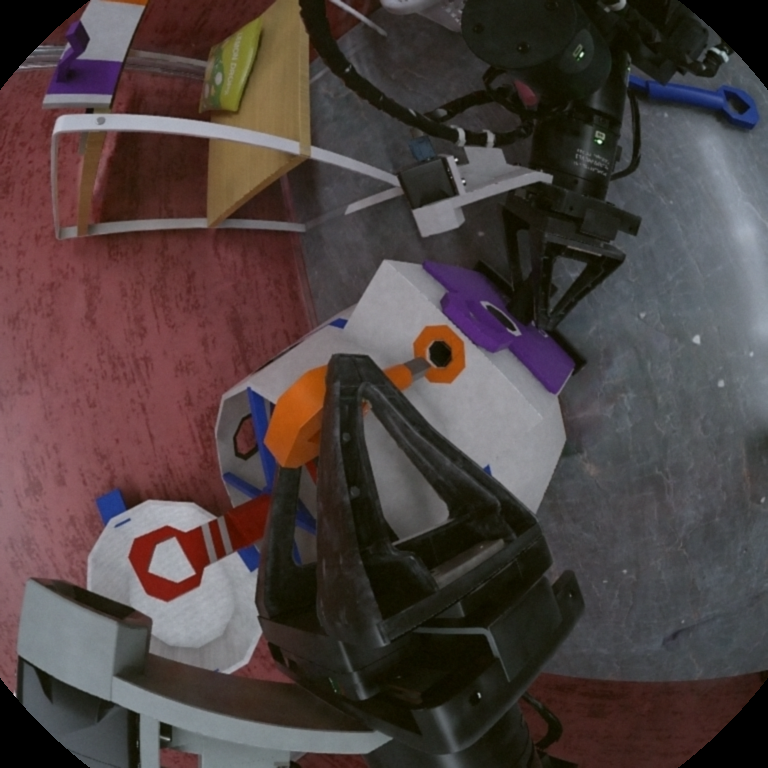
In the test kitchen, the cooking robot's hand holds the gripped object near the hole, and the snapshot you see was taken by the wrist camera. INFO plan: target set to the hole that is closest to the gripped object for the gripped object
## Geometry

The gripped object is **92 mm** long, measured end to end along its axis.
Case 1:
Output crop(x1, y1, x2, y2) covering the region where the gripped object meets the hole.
crop(370, 310, 470, 410)
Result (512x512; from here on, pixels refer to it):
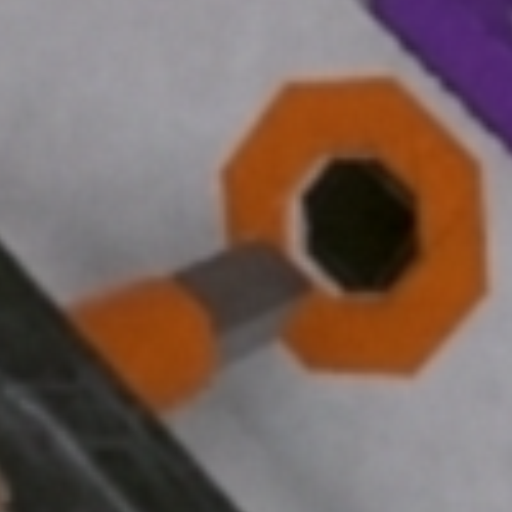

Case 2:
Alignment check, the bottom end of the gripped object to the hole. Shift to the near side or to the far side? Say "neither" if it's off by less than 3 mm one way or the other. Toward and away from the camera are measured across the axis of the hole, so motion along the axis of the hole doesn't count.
neither

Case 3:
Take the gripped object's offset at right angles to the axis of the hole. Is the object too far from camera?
Yes

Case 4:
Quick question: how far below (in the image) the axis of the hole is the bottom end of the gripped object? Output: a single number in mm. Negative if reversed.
3

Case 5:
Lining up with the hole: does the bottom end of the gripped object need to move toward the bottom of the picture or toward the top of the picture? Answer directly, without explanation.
Up

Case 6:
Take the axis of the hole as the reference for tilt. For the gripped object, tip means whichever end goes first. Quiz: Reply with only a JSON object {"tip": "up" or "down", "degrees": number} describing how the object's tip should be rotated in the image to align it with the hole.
{"tip": "down", "degrees": 5}

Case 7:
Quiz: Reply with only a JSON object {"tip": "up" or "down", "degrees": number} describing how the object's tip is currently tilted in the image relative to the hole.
{"tip": "up", "degrees": 5}
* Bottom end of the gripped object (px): x=280, y=282
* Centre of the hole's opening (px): x=350, y=228
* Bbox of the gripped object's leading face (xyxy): [240, 235, 321, 327]
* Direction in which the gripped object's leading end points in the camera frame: [0.60, -0.29, 0.75]
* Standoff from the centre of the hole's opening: 13 mm
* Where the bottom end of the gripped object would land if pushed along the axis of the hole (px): x=342, y=262
